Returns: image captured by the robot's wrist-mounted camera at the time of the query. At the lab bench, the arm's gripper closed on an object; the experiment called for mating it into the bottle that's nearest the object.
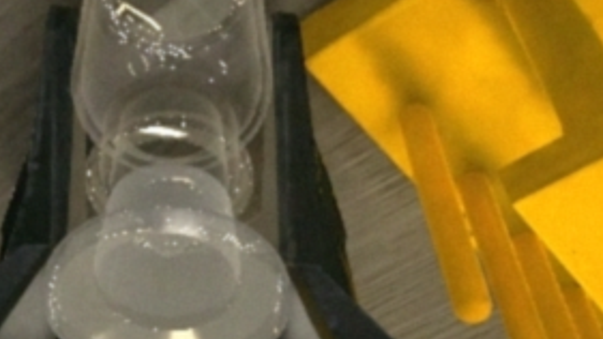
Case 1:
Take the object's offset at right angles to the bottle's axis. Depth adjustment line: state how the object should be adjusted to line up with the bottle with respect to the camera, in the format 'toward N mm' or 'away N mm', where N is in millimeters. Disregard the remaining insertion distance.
away 11.3 mm
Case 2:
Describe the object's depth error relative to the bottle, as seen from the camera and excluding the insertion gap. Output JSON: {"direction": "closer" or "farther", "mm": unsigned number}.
{"direction": "closer", "mm": 11.3}
